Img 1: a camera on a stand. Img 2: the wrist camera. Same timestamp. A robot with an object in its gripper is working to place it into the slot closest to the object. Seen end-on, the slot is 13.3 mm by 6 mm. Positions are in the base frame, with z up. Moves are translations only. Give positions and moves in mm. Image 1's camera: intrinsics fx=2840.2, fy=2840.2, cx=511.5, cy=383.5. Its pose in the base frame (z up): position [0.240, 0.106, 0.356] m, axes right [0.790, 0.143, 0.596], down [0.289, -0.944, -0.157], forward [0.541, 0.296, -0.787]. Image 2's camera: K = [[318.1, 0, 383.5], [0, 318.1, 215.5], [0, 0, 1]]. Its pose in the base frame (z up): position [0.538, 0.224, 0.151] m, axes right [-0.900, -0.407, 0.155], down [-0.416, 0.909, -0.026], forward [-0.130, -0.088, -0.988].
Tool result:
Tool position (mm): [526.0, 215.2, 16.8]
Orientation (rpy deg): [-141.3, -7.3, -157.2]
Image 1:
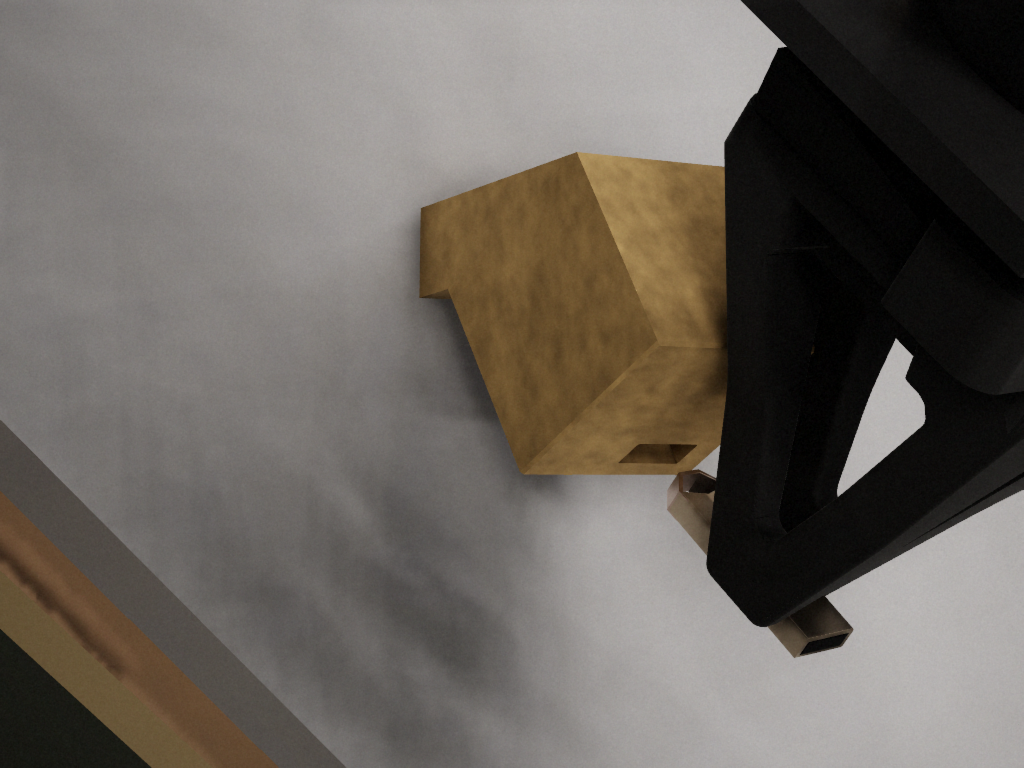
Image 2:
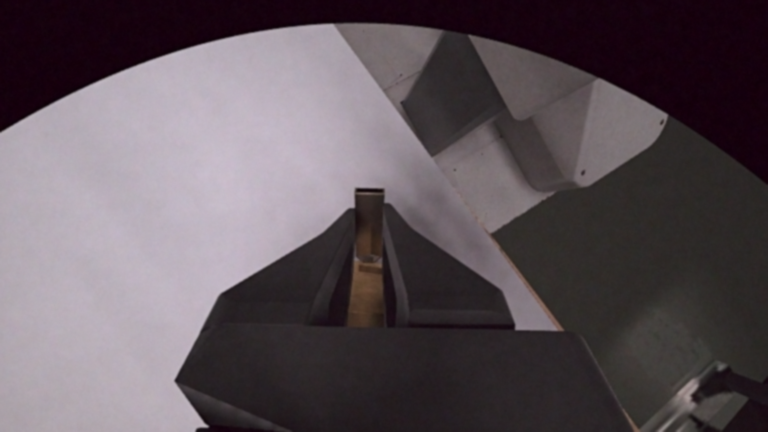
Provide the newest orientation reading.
[-141.3, -7.3, -157.2]
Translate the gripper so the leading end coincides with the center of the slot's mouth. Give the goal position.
[522.1, 218.8, 14.5]
